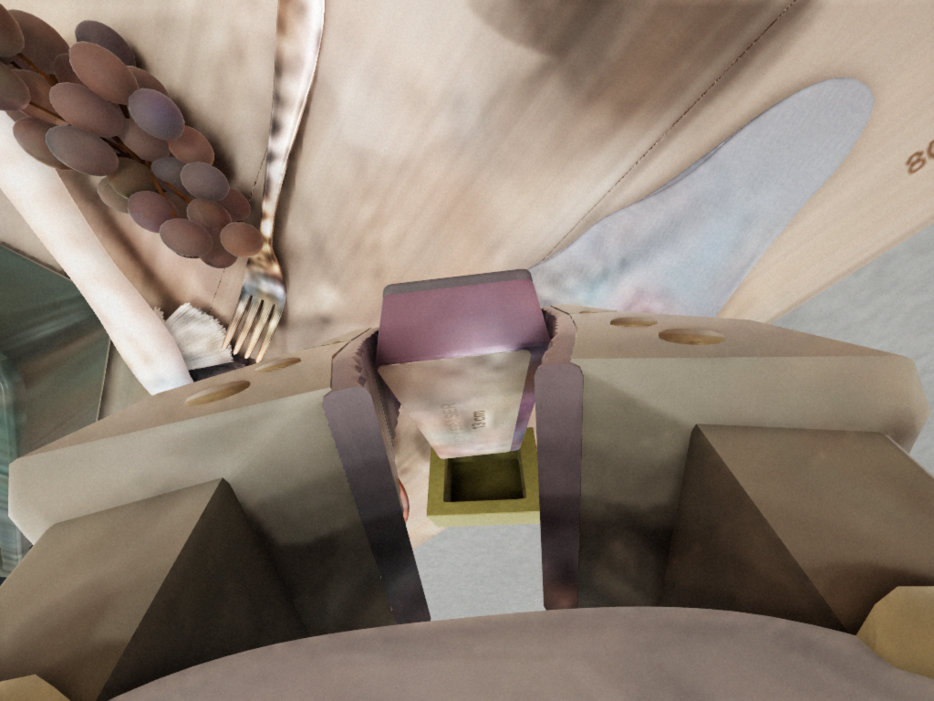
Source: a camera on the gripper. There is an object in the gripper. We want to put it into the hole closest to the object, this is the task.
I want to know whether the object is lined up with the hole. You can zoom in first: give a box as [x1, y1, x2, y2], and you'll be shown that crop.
[280, 150, 720, 590]
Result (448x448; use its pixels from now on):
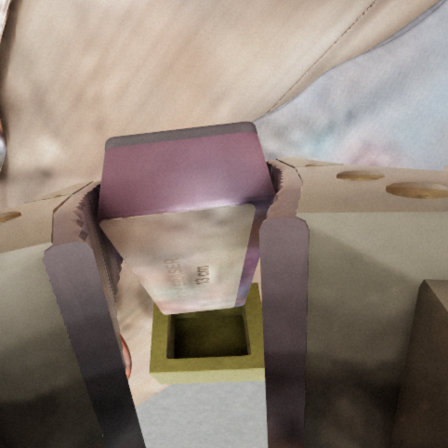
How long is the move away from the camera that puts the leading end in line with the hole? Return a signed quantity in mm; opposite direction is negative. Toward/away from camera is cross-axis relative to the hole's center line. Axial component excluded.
-20.2
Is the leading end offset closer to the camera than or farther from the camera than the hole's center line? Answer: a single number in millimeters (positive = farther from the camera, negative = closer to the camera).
20.2
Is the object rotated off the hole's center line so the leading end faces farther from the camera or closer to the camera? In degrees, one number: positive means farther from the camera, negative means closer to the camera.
8.3
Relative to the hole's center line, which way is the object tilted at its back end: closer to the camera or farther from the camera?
Closer
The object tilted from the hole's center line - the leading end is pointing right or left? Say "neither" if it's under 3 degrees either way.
neither
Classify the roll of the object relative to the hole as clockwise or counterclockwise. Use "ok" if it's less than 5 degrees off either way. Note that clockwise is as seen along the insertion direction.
ok
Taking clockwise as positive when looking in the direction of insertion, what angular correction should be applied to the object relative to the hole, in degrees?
3.3°
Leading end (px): (200, 285)
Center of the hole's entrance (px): (207, 327)
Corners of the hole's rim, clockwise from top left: (168, 303), (244, 299), (251, 355), (166, 359)
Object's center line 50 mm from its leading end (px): (196, 257)
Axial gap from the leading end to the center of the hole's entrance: 26.1 mm
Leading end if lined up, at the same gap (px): (204, 314)
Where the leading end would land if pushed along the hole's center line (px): (203, 300)
